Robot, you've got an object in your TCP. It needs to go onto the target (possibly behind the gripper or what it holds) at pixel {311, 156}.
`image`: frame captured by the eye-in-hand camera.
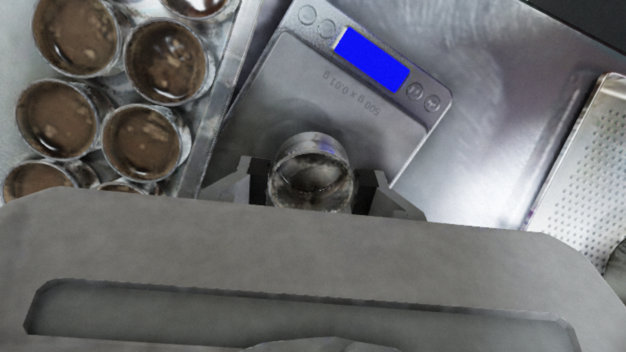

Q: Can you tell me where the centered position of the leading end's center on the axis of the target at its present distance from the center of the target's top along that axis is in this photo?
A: (311, 161)
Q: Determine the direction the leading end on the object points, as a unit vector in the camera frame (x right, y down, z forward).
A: [-0.01, -0.56, 0.83]
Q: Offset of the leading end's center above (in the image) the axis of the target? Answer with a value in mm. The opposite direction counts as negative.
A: -0.8
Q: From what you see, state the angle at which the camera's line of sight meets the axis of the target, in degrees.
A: 11°
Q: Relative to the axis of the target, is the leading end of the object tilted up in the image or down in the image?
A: up
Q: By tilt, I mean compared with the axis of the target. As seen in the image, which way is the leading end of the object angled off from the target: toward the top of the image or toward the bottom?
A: top
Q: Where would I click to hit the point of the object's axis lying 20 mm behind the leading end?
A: (311, 184)
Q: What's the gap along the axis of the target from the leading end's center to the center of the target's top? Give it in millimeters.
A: Unclear from nearly end-on: roughly 4 to 24 mm. A side view would help.
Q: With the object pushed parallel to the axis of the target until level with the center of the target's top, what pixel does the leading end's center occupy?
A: (310, 158)
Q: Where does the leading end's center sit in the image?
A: (311, 163)
